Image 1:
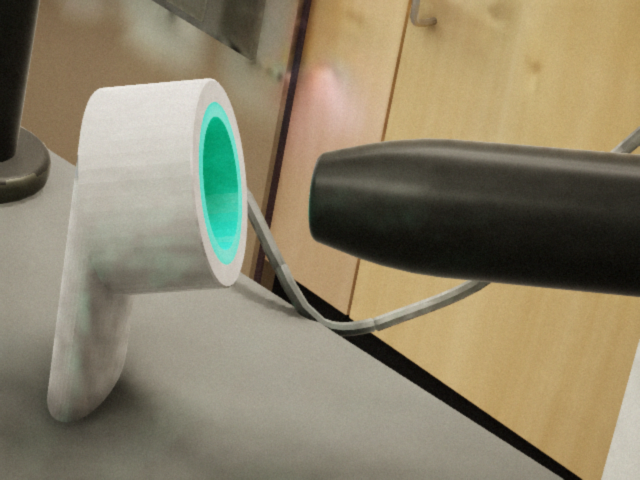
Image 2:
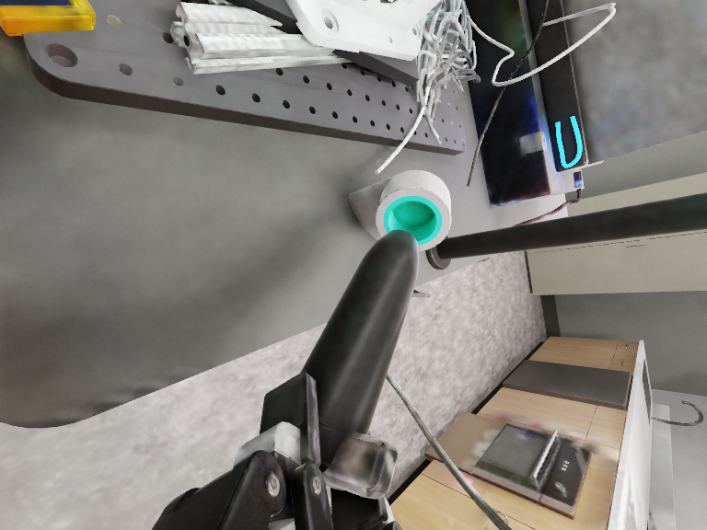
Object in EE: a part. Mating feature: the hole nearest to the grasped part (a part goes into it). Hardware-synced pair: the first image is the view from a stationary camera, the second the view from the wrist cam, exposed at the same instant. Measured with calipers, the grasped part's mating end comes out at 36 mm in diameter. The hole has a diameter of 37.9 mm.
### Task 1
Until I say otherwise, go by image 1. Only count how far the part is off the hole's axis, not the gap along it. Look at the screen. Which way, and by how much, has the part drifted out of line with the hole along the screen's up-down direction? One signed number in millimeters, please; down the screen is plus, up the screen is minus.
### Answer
+5.8 mm
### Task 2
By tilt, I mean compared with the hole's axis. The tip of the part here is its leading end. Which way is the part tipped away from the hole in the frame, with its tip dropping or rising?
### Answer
rising
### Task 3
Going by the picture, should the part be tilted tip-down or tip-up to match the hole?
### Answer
tip-down
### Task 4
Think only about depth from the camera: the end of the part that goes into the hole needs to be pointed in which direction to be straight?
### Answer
Away from the camera
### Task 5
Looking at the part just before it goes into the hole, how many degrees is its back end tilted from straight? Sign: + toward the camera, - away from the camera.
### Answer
-3°
